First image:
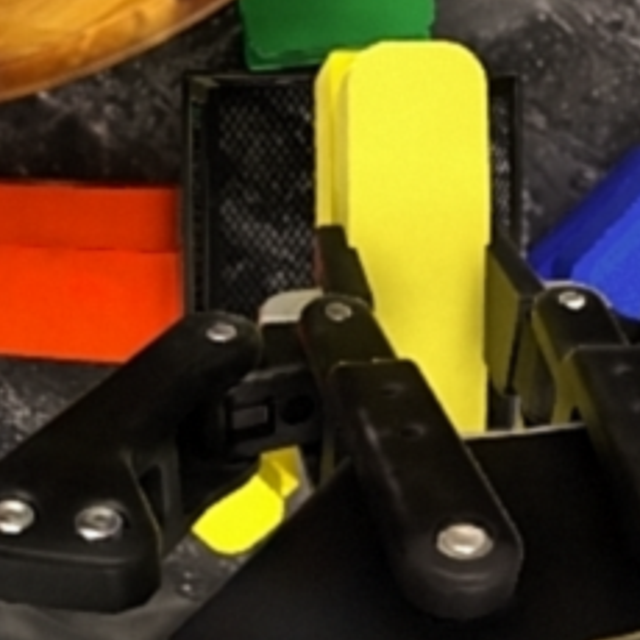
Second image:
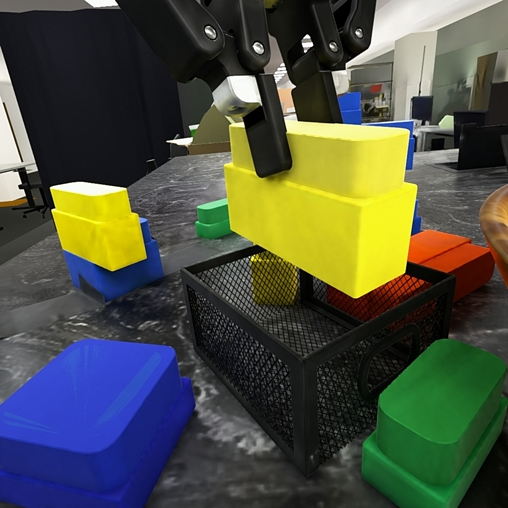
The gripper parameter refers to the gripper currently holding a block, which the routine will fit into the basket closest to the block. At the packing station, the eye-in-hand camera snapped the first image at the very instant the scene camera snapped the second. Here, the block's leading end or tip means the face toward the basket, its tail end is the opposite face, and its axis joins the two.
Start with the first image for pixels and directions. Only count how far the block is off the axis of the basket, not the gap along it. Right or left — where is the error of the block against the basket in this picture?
Right
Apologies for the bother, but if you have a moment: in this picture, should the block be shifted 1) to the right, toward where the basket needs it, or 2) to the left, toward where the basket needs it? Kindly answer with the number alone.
2
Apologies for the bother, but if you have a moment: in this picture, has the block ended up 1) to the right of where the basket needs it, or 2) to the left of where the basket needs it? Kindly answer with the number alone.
1
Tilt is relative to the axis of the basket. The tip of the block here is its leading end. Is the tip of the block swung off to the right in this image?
No.
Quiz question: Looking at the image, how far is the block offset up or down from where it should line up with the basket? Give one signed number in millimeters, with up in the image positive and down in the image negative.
+4.6 mm
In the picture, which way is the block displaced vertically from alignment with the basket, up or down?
Up
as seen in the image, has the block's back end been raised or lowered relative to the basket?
it's been raised.
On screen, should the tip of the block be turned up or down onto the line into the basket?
up
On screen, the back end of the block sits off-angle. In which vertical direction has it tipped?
Up
